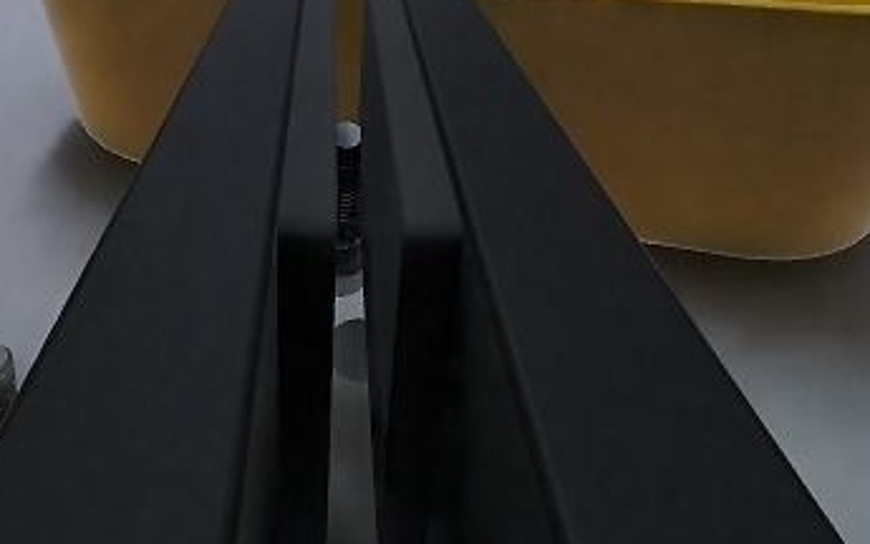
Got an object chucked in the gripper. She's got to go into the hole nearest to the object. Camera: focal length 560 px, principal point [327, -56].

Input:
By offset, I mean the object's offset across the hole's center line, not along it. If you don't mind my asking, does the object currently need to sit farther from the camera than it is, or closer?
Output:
farther

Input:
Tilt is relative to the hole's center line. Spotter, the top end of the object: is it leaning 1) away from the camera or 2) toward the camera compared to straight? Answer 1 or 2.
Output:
2

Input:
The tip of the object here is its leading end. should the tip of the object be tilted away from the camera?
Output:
no

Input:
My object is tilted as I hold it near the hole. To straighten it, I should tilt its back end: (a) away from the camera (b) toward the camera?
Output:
a

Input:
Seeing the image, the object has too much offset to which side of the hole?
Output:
The left

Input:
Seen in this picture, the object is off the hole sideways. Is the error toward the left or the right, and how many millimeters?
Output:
Toward the left, 3.4 mm

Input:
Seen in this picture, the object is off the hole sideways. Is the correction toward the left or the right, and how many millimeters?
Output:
Toward the right, 3.4 mm
